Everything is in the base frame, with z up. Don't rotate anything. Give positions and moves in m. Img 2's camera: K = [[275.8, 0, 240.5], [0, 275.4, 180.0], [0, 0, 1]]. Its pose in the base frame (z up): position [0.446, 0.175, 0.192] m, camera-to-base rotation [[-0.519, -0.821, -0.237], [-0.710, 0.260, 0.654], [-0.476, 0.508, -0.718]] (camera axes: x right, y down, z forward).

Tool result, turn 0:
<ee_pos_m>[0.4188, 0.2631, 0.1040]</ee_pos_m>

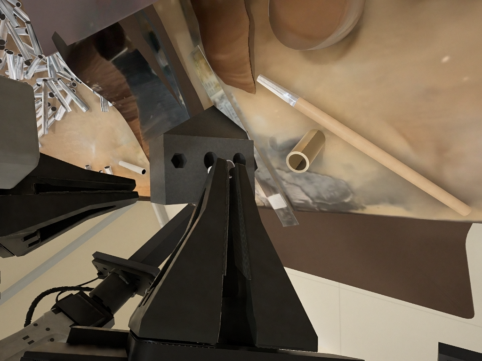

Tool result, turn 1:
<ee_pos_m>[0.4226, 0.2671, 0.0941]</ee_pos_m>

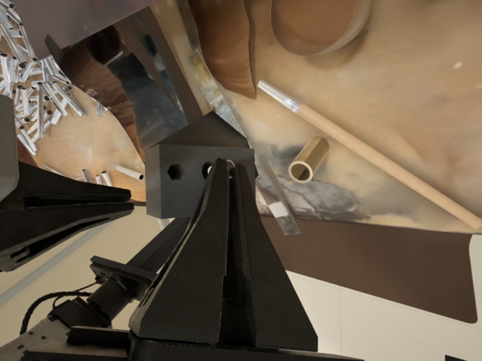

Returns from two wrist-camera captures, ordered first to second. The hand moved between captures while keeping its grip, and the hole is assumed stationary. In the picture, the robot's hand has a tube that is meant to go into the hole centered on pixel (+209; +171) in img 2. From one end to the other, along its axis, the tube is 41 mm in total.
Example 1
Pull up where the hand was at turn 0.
[0.4188, 0.2631, 0.1040]

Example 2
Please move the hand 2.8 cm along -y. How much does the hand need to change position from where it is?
[0.0000, -0.0280, 0.0000]

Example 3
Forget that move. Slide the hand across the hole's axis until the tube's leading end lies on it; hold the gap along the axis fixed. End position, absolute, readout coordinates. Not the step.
[0.4229, 0.2672, 0.0944]
